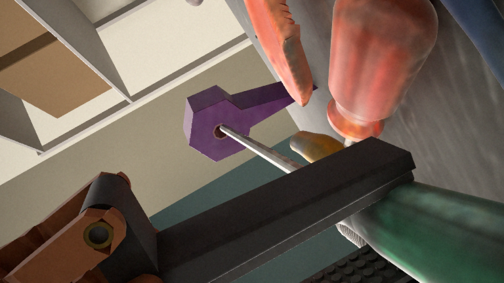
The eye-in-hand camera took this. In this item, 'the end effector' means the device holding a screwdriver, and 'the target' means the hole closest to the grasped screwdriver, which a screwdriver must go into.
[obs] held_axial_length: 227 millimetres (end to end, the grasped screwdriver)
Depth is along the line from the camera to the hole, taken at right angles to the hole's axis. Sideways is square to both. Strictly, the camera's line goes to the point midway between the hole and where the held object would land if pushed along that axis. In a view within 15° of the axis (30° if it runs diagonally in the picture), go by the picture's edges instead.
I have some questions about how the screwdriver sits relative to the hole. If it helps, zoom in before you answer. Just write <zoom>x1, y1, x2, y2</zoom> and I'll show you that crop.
<zoom>180, 60, 280, 160</zoom>
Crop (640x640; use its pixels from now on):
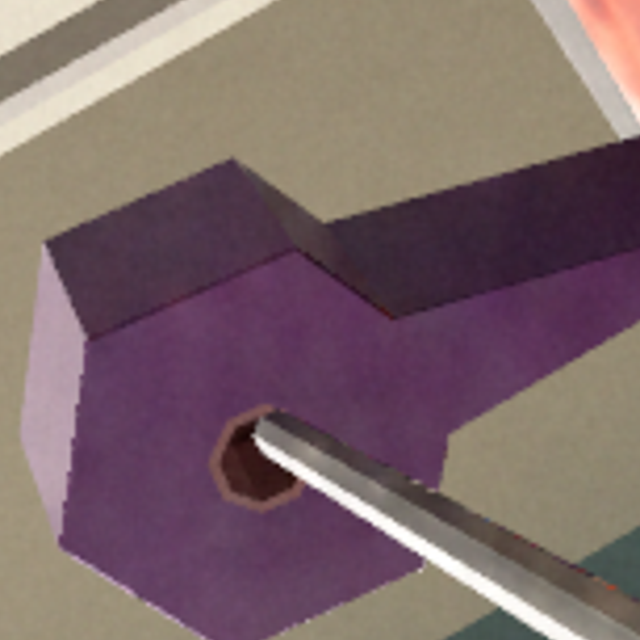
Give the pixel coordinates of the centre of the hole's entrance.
(263, 458)
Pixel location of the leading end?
(276, 433)
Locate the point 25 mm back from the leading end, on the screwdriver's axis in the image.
(351, 469)
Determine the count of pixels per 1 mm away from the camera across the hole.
8.6
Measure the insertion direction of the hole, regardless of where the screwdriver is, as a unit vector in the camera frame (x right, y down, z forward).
[-0.27, -0.40, 0.88]
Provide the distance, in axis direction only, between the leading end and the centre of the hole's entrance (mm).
12.1
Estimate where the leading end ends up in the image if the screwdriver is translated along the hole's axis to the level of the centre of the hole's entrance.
(252, 390)
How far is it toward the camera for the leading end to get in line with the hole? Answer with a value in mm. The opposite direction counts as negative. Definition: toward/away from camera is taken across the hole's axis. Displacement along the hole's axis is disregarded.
-7.5
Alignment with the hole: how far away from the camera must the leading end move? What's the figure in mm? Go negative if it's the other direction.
7.5
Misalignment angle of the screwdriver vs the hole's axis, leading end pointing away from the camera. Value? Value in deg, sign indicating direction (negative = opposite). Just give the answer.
11
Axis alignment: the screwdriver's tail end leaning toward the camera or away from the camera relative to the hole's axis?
Toward
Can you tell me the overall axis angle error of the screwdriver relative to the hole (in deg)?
15
